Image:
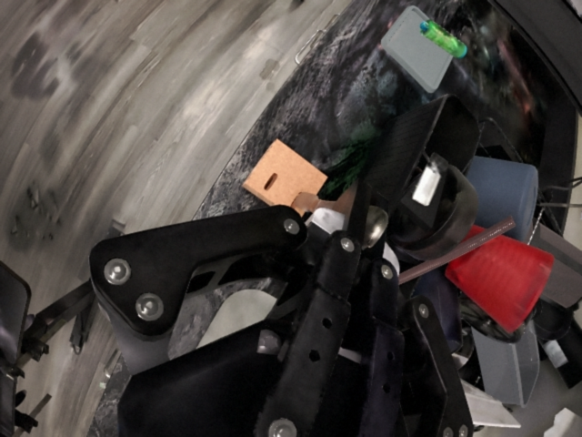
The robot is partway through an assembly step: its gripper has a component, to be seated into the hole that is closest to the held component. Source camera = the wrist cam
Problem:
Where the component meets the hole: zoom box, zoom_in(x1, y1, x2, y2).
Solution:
zoom_in(250, 150, 350, 250)
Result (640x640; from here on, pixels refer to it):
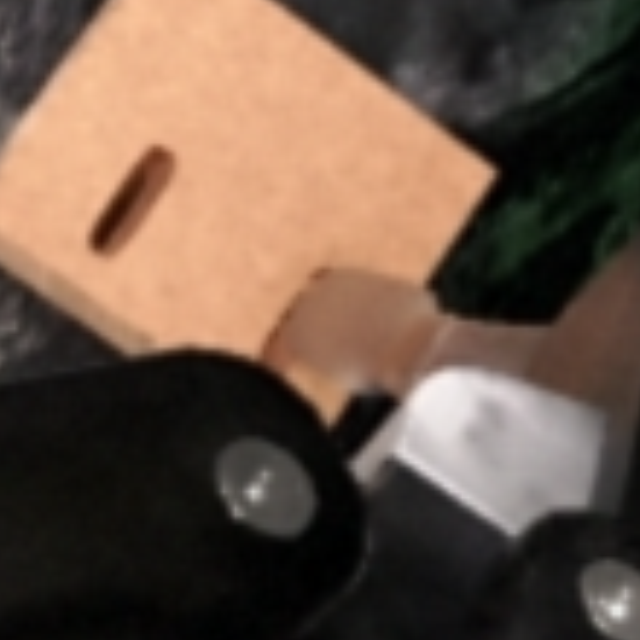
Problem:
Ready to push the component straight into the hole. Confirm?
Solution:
No. Swing the component's tail end 4° toward the top of the picture and 10° to the far side, pivoting on its leading end. Move the component 3.2 mm toward the bottom of the picture and 2.6 mm to the far side. Then push it straight in.
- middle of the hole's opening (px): (300, 322)
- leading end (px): (303, 303)
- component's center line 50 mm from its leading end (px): (344, 326)
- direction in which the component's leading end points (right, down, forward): [-0.09, -0.14, 0.99]
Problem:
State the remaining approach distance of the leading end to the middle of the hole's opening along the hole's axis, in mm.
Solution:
Hard to tell at this size: probably 0 to 27 mm. A closer look would settle it.
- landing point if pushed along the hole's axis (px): (285, 304)
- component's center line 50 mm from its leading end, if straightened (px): (403, 295)
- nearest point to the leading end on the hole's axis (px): (319, 321)
